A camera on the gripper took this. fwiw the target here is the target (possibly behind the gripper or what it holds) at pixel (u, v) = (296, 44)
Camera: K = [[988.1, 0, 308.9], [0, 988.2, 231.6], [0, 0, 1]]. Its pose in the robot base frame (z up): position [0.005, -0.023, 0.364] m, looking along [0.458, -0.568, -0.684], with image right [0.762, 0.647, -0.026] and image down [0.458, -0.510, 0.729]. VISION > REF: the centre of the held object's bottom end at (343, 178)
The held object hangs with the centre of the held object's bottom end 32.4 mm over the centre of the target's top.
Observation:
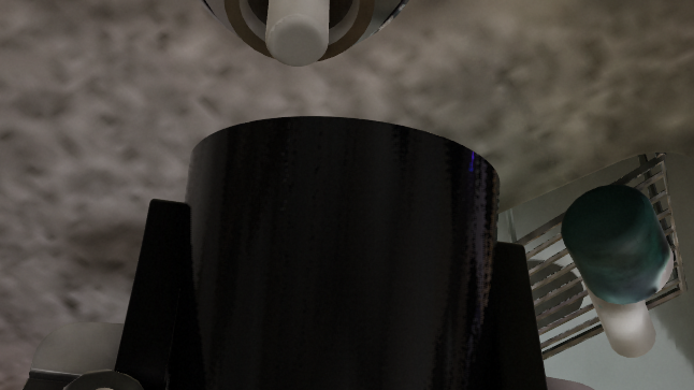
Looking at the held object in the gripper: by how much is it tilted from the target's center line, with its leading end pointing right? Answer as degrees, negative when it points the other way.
4
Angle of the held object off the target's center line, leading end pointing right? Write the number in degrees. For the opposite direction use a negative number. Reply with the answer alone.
4
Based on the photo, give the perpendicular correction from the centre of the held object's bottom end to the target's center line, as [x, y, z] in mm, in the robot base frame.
[-9.4, -2.9, 0.0]
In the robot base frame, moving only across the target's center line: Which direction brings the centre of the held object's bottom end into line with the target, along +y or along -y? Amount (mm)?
-y, 3 mm
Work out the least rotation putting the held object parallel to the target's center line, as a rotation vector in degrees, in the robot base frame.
[-23, -14, 0]
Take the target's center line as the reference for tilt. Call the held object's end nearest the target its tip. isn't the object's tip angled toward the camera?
yes
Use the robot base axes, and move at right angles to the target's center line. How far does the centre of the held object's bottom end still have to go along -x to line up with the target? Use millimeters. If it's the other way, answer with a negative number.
9
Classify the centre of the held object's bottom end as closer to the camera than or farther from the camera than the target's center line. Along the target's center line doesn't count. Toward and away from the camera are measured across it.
Farther
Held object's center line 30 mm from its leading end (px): (328, 353)
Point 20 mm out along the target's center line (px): (292, 112)
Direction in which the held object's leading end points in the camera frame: [0.09, -0.95, 0.29]
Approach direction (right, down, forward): [0.03, -0.73, 0.68]
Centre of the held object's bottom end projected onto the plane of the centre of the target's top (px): (344, 61)
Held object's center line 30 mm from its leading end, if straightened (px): (343, 318)
